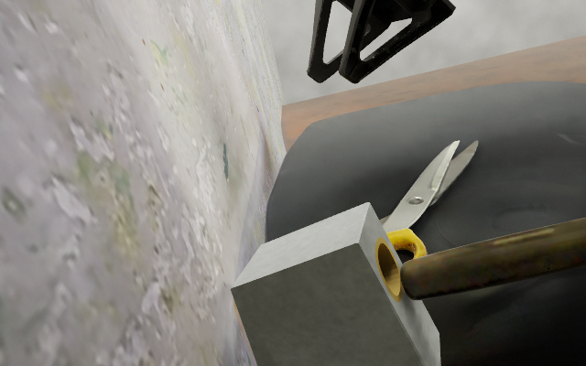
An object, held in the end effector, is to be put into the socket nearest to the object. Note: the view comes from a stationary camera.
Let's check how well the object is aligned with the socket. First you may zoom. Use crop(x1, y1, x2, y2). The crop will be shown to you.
crop(336, 116, 586, 366)
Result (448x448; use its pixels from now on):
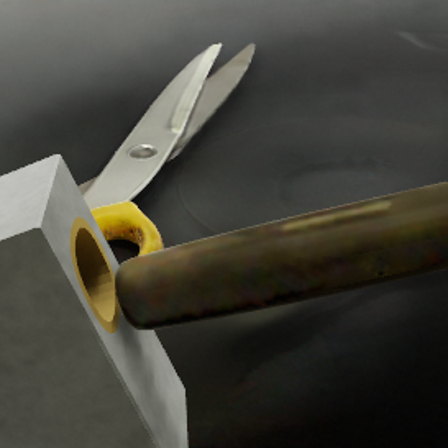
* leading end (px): (121, 297)
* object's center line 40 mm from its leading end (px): (385, 238)
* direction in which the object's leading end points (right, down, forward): [-0.87, 0.31, 0.40]
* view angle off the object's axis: 77°
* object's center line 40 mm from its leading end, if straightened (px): (377, 219)
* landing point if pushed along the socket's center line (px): (111, 301)

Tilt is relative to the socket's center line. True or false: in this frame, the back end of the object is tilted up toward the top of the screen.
False

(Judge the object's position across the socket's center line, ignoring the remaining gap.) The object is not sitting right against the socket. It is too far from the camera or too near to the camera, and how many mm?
Too far from the camera, by 3.0 mm.

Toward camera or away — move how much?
3.0 mm toward the camera.

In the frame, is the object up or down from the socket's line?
It's down from the line in the frame.

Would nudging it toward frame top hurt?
No
